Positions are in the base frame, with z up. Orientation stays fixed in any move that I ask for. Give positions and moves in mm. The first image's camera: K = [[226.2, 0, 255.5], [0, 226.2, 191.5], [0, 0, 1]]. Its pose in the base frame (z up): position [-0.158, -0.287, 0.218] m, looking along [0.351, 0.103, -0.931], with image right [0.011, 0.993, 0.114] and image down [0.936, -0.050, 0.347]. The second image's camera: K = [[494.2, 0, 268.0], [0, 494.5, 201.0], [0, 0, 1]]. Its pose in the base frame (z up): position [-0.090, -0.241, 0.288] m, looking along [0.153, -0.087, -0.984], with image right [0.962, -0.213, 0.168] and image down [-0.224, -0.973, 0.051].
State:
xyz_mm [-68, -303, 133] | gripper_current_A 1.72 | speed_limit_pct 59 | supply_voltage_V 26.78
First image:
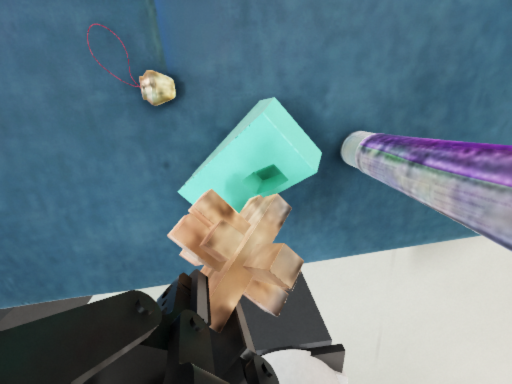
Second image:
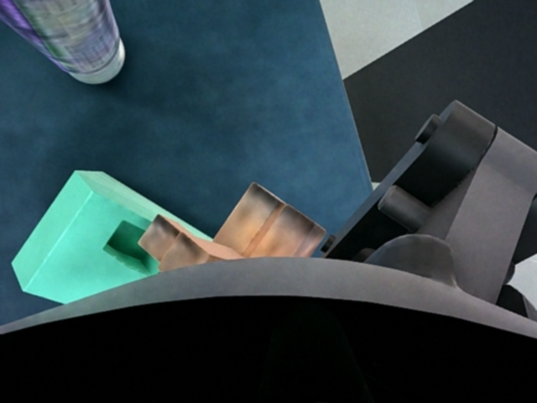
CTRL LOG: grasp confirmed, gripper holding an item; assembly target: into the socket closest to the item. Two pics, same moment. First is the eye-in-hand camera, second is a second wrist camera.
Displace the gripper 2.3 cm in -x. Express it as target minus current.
[-23, 0, 0]
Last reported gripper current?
1.72 A
